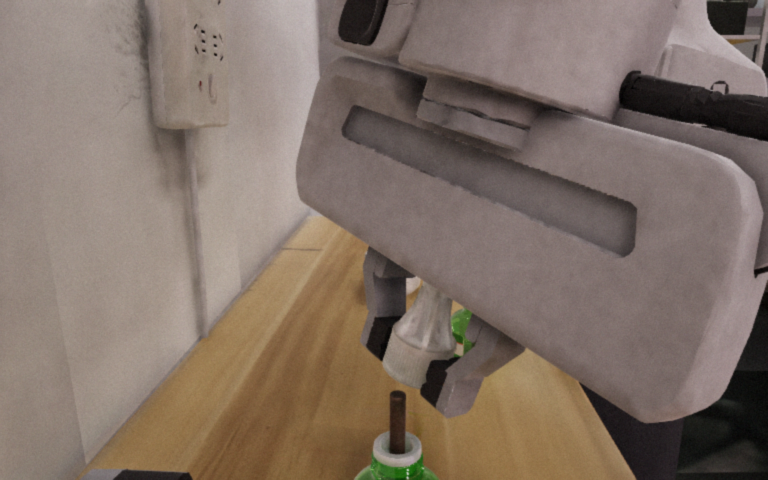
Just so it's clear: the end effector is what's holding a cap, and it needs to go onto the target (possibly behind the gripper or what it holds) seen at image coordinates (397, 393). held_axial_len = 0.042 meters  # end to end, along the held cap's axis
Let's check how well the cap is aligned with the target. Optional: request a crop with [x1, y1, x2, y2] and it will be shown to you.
[370, 280, 510, 420]
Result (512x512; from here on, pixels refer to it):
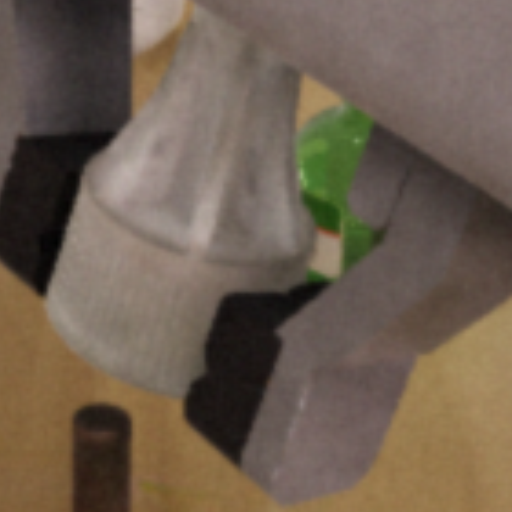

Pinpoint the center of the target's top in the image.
[102, 416]

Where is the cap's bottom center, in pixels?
[164, 329]

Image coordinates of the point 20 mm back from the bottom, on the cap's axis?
[207, 179]

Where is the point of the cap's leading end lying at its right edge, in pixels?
[284, 357]

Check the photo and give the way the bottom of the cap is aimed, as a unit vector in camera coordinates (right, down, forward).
[-0.23, 0.93, 0.30]

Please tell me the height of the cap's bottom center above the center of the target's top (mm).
9

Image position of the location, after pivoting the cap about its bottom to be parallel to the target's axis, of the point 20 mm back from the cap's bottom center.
[167, 170]

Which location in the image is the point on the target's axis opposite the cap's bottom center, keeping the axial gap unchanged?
[102, 347]

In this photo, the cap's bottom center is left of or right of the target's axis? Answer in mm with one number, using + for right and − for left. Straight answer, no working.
7

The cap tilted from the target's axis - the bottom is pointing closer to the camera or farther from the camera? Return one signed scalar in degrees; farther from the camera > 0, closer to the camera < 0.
3

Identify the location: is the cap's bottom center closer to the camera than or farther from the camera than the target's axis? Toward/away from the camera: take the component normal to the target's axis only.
farther
